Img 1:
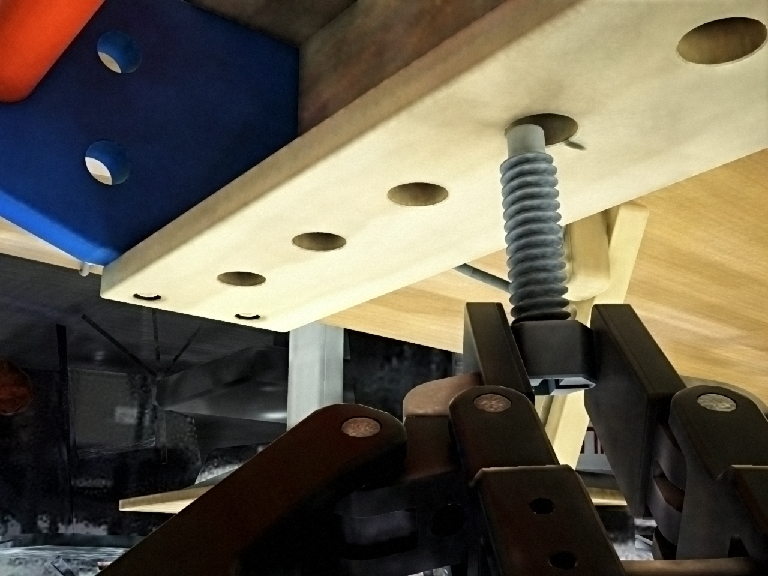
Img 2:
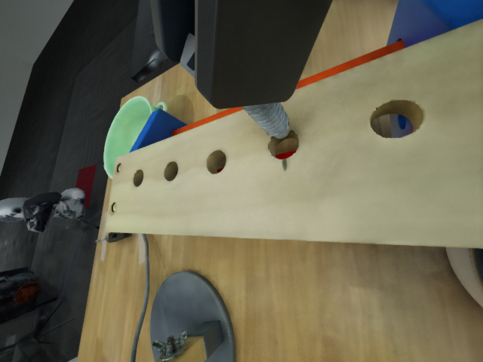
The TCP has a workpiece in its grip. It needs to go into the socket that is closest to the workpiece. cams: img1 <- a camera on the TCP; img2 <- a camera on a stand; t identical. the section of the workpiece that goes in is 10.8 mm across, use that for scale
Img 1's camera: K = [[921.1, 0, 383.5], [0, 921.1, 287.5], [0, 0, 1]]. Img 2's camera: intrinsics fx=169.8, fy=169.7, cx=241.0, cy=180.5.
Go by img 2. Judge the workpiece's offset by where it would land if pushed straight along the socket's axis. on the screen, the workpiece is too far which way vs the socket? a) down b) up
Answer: b
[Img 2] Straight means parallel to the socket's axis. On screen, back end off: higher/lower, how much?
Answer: Lower, 2°
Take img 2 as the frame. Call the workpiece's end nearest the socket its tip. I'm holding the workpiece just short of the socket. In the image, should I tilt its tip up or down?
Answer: Down
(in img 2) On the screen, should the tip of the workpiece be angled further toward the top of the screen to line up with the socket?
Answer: No
